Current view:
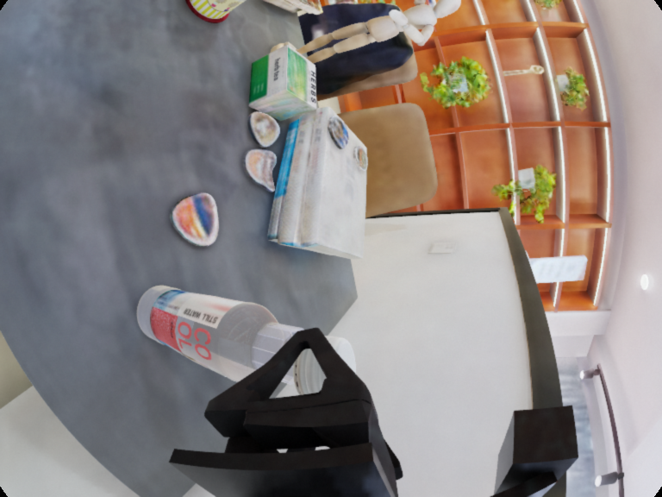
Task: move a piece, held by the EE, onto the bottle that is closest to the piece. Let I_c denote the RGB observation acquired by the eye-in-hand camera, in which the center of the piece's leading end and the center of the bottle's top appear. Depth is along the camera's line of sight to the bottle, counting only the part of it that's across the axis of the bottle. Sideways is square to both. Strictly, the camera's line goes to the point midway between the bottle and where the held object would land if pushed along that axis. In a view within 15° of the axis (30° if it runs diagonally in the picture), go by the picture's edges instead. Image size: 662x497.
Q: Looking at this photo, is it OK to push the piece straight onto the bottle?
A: No. Tilt the piece's rear end 11° toward the bottom of the picture and 5° toward the viewer, pivoting on its leading end. Move the piece 6.3 mm toward the top of the picture and 7.7 mm toward the viewer. Then slide it straight on.

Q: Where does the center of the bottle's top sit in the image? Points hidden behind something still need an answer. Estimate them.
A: [296, 356]

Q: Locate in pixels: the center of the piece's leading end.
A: [308, 369]

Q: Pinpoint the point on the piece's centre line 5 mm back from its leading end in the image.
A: [316, 370]

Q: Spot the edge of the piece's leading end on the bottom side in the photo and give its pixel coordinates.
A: [306, 400]

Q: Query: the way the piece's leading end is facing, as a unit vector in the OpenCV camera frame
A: [-0.92, 0.16, 0.36]

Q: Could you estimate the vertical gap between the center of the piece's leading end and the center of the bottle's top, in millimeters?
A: 5.7

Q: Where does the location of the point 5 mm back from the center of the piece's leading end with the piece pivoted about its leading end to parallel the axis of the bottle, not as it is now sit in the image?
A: [315, 371]

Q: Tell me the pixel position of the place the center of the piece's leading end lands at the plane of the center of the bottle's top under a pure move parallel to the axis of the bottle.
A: [301, 367]
